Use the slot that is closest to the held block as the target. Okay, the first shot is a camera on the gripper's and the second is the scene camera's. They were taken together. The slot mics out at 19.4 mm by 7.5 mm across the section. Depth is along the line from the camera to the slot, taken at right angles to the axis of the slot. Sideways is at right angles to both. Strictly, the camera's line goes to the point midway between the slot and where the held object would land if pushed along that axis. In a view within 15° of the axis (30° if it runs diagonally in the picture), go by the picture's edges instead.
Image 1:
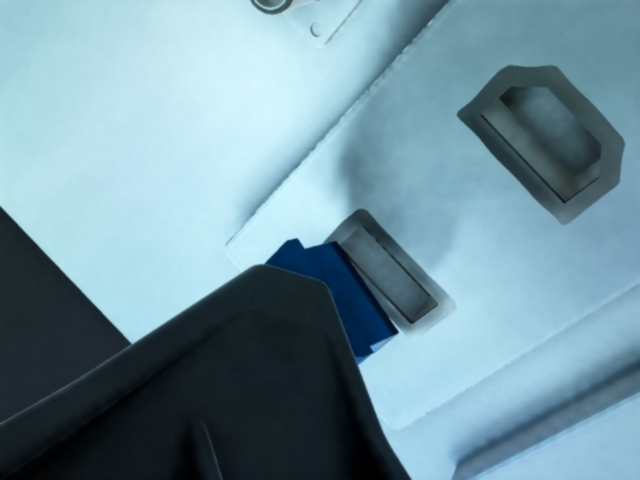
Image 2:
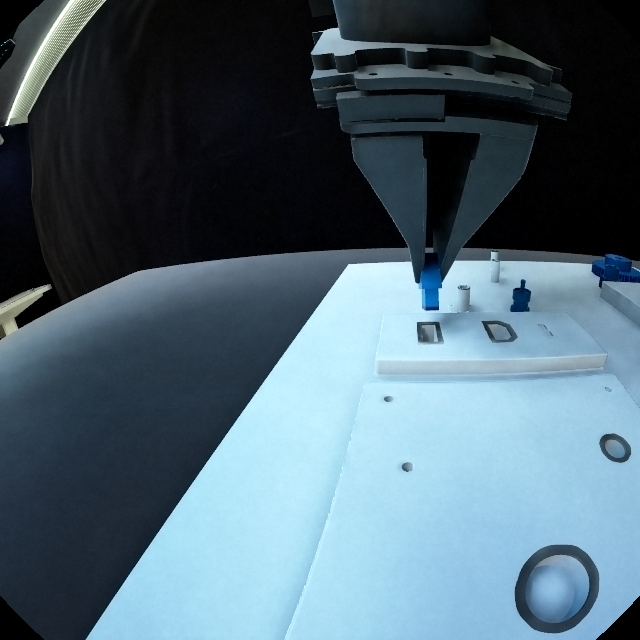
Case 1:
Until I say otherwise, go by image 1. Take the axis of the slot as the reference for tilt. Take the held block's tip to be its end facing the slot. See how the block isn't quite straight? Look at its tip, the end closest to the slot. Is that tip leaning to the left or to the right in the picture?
Right
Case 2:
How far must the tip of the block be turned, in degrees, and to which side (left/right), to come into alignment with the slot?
19 degrees, left
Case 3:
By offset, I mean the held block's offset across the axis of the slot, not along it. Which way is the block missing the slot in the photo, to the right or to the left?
It's missing it to the left.
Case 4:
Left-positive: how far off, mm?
2.0 mm
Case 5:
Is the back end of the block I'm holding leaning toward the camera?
Yes.
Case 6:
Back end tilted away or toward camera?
toward
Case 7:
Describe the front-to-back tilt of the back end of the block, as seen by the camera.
Leaning toward the camera
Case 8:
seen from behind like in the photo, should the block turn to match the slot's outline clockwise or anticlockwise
clockwise
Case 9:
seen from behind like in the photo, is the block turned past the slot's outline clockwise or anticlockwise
anticlockwise
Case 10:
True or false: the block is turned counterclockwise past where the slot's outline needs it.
True
